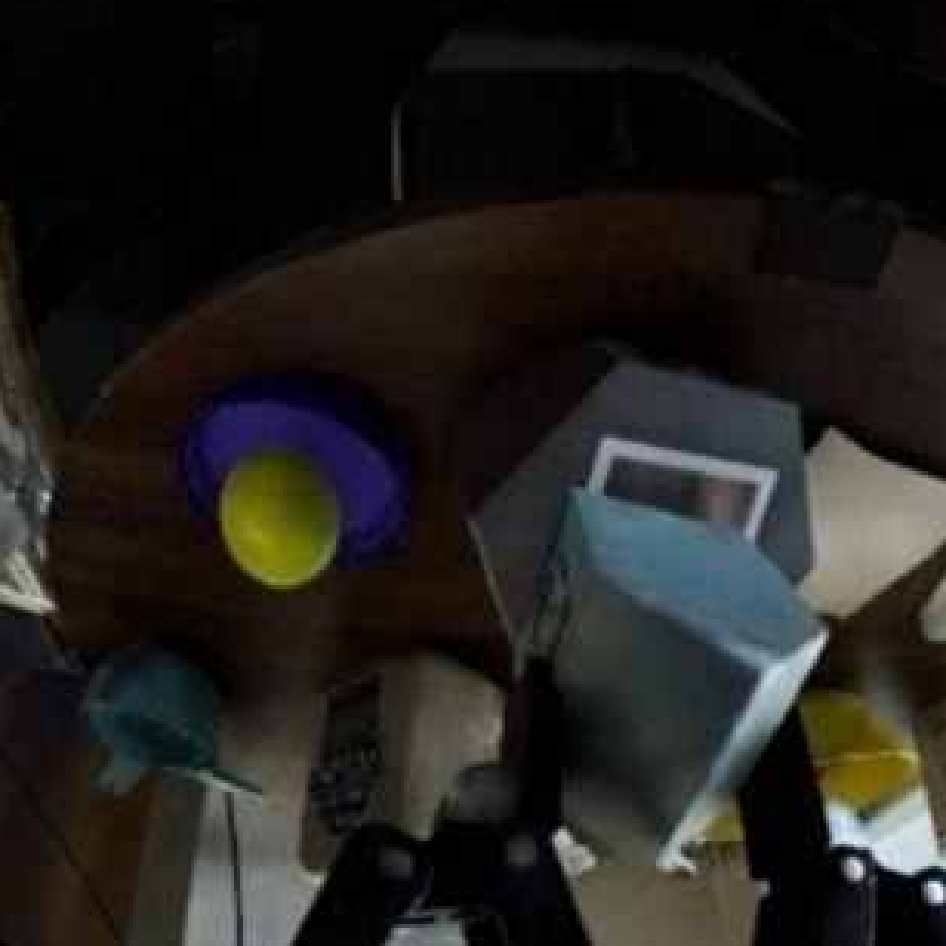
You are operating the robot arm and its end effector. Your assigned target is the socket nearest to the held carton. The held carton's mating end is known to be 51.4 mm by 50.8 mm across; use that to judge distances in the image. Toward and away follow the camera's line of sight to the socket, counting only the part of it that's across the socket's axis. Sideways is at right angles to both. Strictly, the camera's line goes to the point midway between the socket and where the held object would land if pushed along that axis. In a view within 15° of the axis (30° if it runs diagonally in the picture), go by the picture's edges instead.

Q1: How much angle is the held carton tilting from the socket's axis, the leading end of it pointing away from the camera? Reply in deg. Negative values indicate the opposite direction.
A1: +7.8
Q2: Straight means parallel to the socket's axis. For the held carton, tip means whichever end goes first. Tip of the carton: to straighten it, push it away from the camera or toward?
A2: Toward
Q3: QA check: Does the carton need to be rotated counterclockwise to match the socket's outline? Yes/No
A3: Yes
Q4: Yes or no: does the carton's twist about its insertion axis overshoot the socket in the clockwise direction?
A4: Yes
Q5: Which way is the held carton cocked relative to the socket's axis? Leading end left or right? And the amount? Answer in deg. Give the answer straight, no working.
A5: Right, 7.5°
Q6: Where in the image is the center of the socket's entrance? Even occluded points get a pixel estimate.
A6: (665,549)
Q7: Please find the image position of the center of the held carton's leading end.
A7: (629,594)
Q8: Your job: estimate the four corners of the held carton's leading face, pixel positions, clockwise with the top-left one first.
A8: (570,482), (747,532), (679,686), (512,650)
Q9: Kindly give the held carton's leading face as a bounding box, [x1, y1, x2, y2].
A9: [512, 482, 747, 686]
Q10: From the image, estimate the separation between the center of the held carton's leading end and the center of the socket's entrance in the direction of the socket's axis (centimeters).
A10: 2.14 cm
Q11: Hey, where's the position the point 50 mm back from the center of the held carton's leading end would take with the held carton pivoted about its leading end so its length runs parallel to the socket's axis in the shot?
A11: (711,701)
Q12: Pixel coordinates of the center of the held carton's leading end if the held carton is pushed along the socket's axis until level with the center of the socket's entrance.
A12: (604,560)
